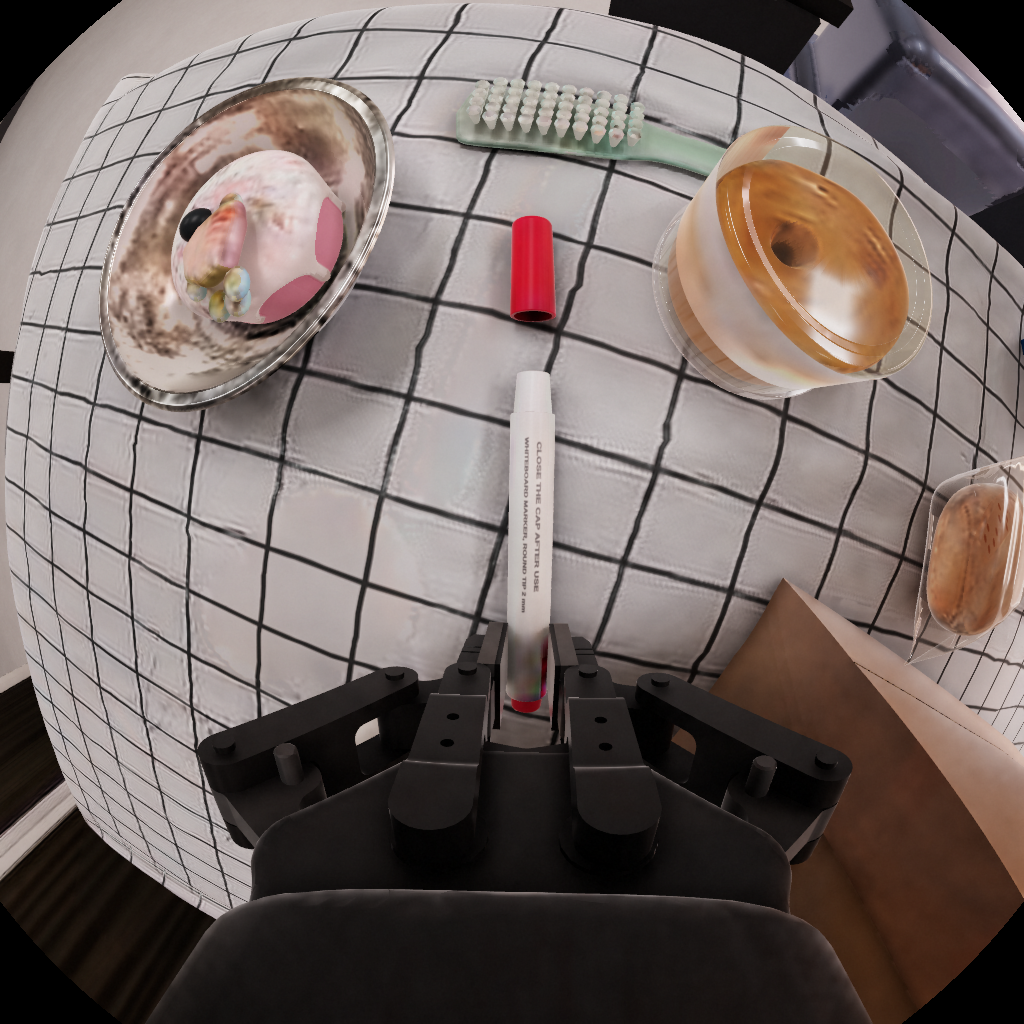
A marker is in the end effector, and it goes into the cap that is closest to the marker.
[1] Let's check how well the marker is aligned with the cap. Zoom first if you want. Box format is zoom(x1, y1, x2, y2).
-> zoom(410, 260, 650, 500)
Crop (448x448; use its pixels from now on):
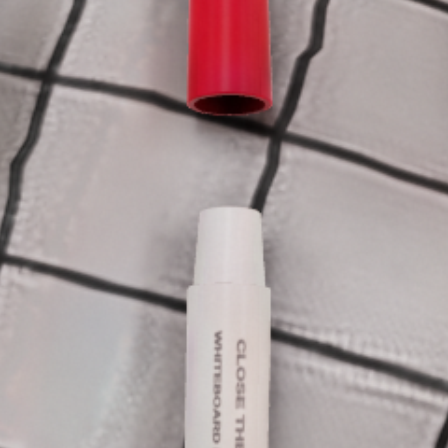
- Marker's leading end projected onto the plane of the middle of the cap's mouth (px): (229, 101)
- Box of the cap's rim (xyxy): [193, 94, 265, 114]
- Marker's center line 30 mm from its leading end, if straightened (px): (230, 376)
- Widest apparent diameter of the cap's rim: 72 px
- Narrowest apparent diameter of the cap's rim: 19 px
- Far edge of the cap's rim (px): (229, 114)
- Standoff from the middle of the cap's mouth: 21.2 mm
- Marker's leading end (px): (230, 212)
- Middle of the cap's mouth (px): (229, 104)
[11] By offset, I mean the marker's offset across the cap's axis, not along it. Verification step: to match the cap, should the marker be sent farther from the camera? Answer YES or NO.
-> YES
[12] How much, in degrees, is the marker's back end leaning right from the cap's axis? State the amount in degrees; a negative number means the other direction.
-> -1
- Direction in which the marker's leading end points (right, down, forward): [0.02, -1.00, -0.08]
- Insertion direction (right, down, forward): [0.00, -0.99, -0.16]
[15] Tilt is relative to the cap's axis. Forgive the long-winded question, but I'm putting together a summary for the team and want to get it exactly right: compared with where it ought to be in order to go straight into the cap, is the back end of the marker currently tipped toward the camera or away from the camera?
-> Toward
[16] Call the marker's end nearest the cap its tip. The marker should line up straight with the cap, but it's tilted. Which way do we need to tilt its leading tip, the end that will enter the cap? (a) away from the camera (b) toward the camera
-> b
